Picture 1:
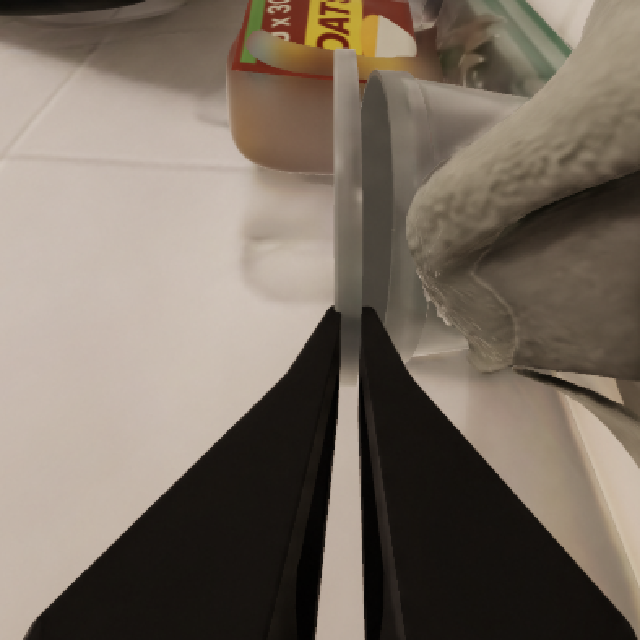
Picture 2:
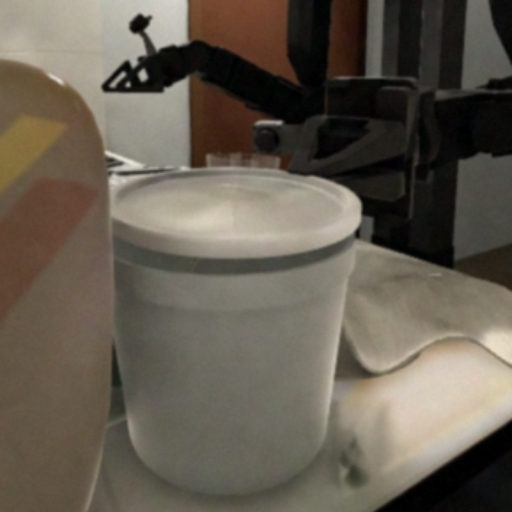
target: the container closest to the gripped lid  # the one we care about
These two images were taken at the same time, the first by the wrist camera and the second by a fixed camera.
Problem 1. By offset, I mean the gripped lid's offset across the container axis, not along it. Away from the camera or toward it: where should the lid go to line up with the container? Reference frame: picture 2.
Toward it

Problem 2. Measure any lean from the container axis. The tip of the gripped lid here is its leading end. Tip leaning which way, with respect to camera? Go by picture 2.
Away from the camera.

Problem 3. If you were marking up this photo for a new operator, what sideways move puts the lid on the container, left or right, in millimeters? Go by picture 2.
Left, 2 mm

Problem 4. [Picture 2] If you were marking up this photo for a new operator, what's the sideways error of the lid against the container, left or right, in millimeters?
Right, 2 mm
